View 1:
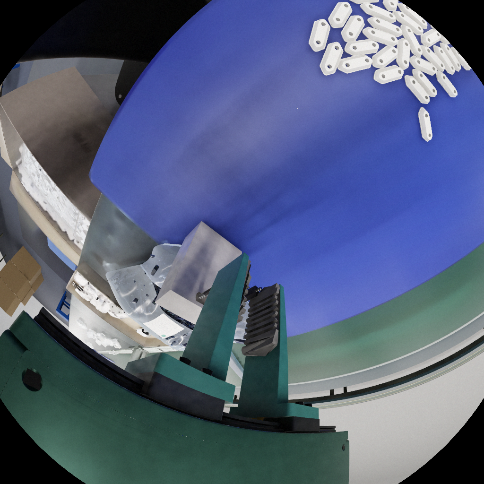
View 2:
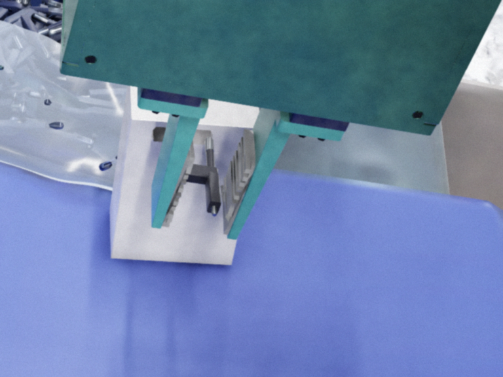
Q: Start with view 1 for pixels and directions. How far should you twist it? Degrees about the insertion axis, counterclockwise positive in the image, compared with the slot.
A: +6.0
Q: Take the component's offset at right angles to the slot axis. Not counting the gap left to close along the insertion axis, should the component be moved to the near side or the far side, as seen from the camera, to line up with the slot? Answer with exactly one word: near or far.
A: far
